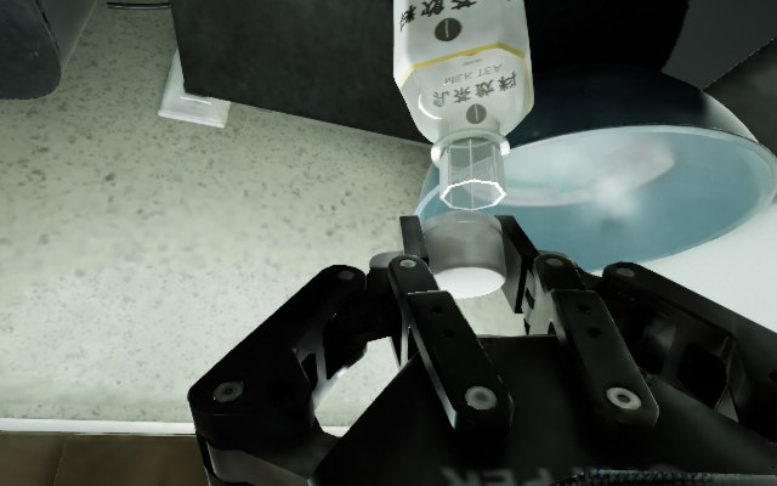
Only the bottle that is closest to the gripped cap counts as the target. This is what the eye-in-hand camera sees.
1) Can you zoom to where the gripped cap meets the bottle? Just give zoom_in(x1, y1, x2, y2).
zoom_in(320, 150, 520, 350)
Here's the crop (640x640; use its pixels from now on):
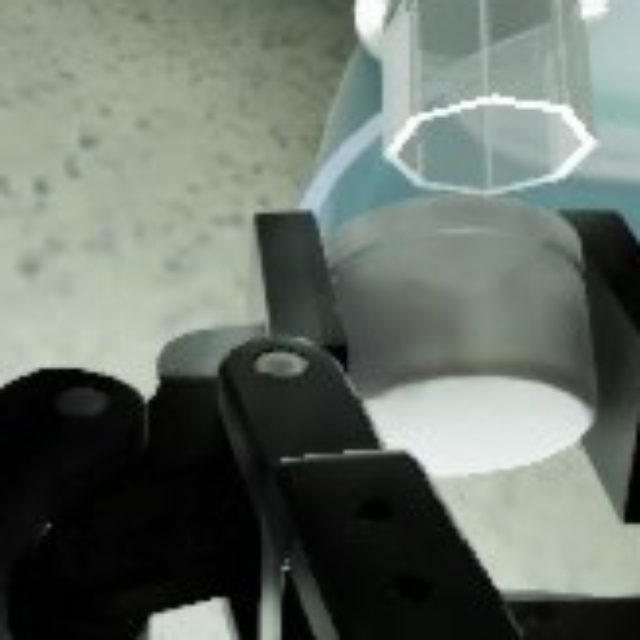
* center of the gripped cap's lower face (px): [443, 259]
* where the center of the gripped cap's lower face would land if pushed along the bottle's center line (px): [437, 124]
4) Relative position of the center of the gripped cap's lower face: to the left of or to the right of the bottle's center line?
left
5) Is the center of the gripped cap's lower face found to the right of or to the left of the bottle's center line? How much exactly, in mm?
left, 6.2 mm
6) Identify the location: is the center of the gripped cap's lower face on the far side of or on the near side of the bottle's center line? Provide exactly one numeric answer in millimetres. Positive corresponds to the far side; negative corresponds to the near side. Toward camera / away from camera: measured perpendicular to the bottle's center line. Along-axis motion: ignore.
-7.4
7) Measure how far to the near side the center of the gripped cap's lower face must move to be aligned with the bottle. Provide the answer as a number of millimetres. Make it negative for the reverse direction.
-7.4
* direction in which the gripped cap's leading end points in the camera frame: [-0.01, -0.90, 0.45]
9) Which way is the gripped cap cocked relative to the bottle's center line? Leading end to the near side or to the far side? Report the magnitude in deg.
far side, 3°
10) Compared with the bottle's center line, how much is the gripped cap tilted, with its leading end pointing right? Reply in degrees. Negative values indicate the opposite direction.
-3
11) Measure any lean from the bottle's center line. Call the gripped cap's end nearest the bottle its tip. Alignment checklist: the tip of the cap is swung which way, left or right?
left
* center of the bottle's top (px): [489, 149]
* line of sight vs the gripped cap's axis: 62°
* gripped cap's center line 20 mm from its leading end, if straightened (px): [450, 419]
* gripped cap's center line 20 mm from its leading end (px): [457, 415]
